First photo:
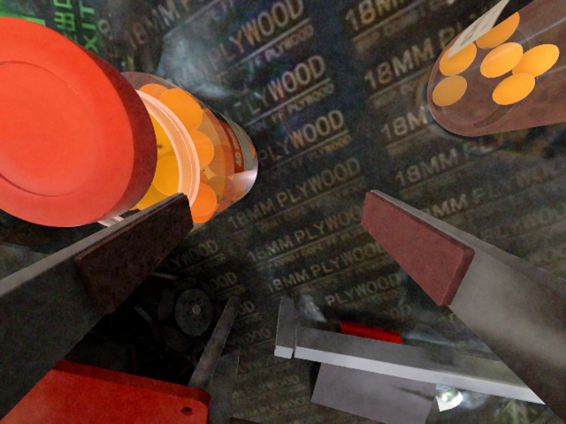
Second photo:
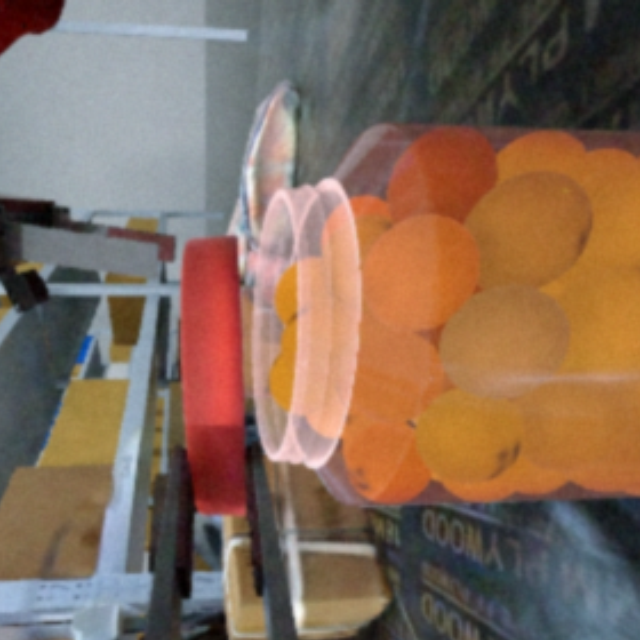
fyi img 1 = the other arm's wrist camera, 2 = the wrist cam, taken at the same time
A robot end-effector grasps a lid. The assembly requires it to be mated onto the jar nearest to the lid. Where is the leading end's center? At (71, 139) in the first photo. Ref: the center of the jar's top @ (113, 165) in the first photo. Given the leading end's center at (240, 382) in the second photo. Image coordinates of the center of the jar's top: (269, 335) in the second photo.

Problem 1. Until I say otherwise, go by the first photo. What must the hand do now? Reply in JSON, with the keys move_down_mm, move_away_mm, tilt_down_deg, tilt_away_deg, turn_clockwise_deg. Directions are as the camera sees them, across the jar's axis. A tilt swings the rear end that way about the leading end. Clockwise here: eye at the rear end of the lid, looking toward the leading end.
{"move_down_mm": 18.7, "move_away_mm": -13.5, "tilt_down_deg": 3, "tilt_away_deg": 4, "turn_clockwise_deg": 0}
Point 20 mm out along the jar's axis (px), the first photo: (87, 166)
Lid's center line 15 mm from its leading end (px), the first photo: (45, 135)
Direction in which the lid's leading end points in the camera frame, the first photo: [-0.01, -0.22, 0.98]
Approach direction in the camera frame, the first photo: [0.07, -0.27, 0.96]
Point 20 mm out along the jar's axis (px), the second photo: (228, 335)
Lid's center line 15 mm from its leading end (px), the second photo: (209, 383)
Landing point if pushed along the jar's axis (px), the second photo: (271, 382)
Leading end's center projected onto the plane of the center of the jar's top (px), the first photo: (93, 141)
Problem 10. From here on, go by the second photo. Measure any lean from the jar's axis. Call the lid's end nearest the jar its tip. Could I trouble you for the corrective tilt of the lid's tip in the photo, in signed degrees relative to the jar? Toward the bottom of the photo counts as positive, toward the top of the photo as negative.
+2°
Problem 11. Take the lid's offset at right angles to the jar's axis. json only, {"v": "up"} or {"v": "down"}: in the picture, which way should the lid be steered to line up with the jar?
{"v": "up"}
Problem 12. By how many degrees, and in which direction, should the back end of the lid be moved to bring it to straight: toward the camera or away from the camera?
5°, toward the camera
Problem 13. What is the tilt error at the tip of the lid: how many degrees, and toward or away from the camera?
5° toward the camera
